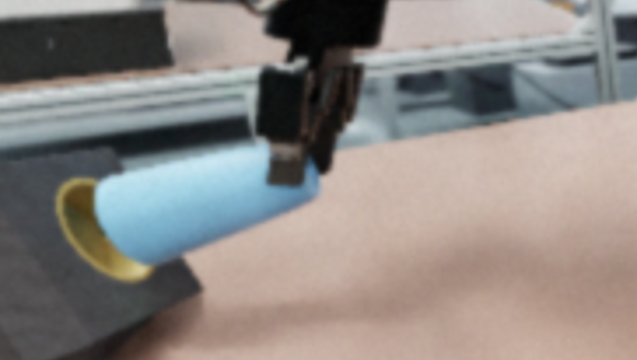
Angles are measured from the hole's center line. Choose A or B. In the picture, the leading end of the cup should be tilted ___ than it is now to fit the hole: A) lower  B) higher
A
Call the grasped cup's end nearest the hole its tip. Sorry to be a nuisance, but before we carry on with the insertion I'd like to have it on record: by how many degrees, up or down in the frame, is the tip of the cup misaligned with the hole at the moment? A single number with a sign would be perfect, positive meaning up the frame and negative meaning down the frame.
+4°
